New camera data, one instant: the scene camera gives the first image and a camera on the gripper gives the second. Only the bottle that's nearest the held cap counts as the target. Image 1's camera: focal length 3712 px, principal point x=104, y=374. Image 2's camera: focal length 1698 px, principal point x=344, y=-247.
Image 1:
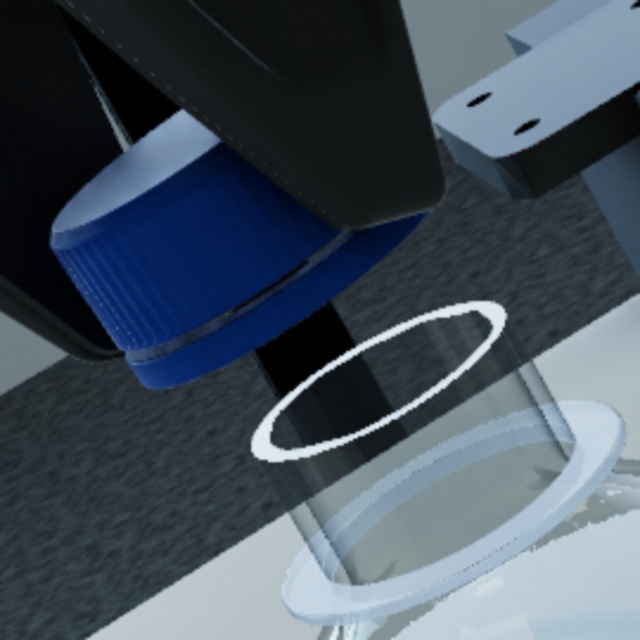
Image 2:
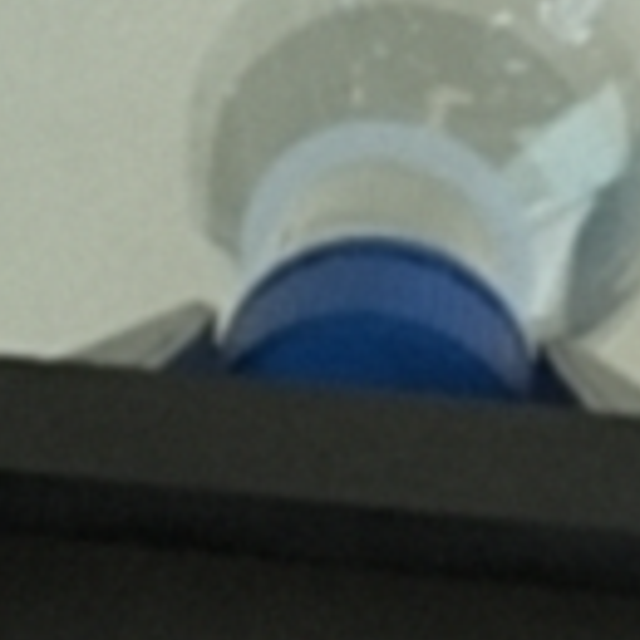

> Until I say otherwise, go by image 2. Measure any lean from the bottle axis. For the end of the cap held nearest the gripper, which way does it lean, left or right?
right

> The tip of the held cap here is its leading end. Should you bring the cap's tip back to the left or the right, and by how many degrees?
The right, 5.4°

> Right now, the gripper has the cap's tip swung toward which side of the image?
Left

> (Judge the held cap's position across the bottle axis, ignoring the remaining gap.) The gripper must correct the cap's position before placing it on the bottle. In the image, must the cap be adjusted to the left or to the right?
To the left

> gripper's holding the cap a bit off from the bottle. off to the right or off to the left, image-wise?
to the right

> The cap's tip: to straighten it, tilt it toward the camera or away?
Toward, by 2.1°.

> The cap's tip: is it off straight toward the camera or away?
Away, by 2.1°.

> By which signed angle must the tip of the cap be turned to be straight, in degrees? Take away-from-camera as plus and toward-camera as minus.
-2.1°
